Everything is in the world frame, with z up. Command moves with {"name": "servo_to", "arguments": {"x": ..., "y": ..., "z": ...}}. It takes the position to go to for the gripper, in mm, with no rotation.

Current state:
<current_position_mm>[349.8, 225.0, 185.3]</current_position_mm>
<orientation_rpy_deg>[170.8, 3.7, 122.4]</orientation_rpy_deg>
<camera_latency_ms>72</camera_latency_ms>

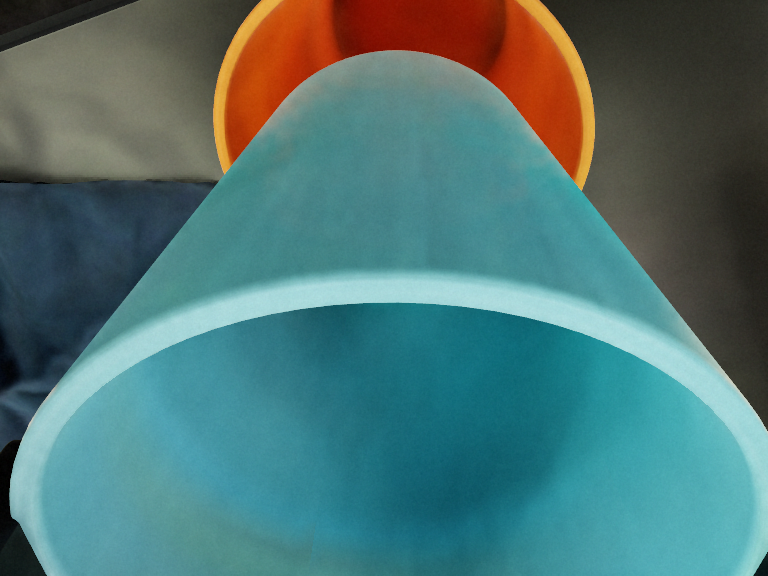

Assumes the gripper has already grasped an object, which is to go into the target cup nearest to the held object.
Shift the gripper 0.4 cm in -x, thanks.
{"name": "servo_to", "arguments": {"x": 345.8, "y": 225.0, "z": 185.3}}
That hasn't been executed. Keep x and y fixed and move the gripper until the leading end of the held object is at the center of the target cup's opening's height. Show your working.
Now at [349.8, 225.0, 185.3]
Move by [0.0, 0.0, -8.9]
x: 349.8 + 0.0 = 349.8
y: 225.0 + 0.0 = 225.0
z: 185.3 - 8.9 = 176.4
Answer: {"name": "servo_to", "arguments": {"x": 349.8, "y": 225.0, "z": 176.4}}
